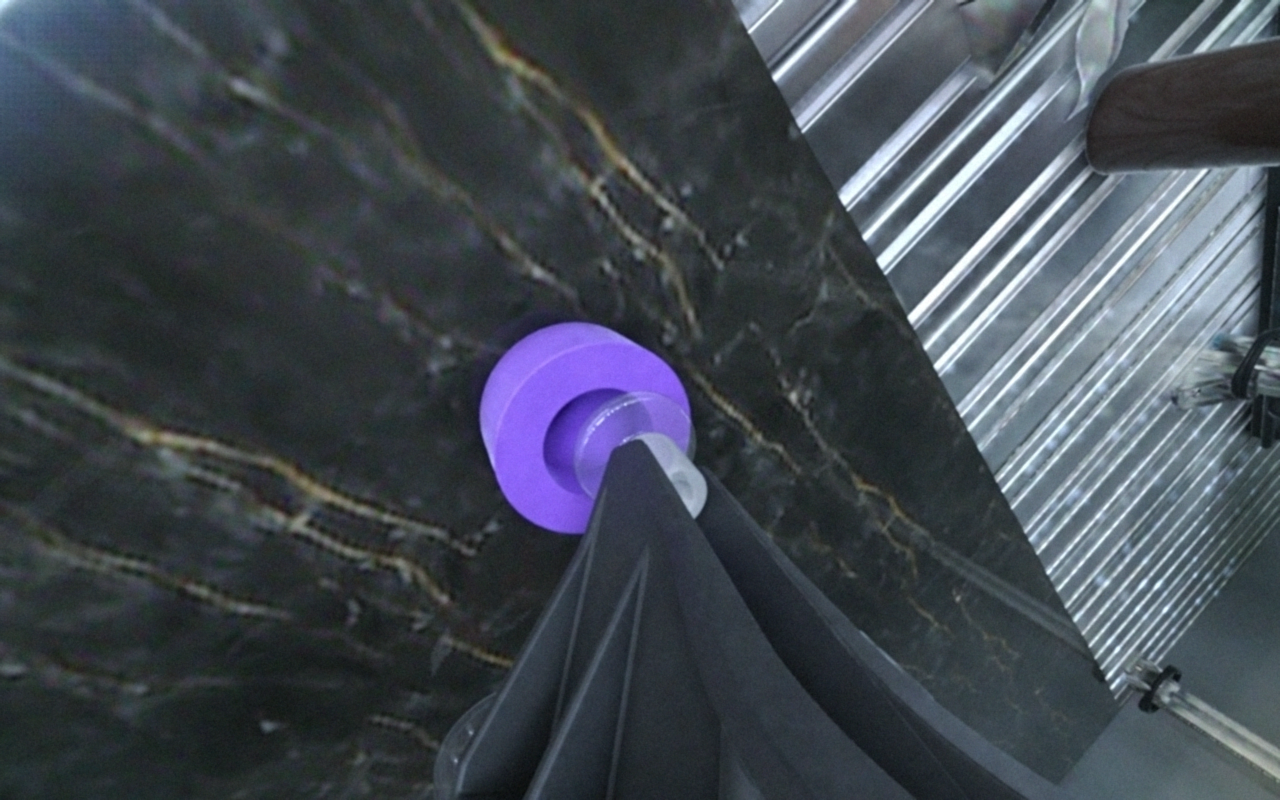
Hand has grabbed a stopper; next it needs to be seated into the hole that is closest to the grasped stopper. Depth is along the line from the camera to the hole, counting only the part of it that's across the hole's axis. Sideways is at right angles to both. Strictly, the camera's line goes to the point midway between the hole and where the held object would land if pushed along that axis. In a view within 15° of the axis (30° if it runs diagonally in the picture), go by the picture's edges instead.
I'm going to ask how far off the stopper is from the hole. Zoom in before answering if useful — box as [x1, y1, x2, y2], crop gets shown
[490, 320, 760, 590]
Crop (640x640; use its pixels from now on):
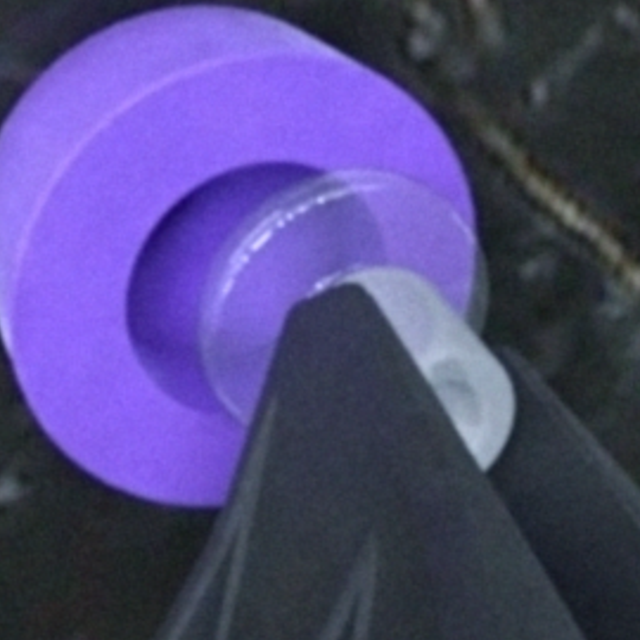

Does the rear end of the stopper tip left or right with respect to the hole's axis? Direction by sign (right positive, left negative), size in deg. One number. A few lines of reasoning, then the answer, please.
Leading end at [337, 303]
10 mm back along its center line: [366, 339]
If it were straight, that would be at [370, 337]
The difference has a component of 4.6 px left
At about 8.36 px/mm, that's 4.6 / 8.36 = 0.6 mm
Its rear end leans asin(0.6 / 10) = 3° that way, so its leading end points right
So: -3

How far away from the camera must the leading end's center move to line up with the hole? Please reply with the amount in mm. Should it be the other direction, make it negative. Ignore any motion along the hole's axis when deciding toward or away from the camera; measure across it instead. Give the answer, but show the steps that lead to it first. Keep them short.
Leading end at [337, 303], hole at [262, 293]
Gap along the axis ≈ 16.7 mm
Pushed straight in, it lands at [290, 255]
Its miss has a component of 9.0 px closer to the camera
Scale that way ≈ 6.14 px/mm
Offset = 9.0 / 6.14 = 1.5 mm
So: 1.5

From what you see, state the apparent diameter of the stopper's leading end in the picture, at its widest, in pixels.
298

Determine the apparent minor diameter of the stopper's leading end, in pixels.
247

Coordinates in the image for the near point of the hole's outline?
[176, 200]

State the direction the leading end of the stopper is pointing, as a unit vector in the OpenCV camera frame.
[-0.36, -0.35, 0.86]
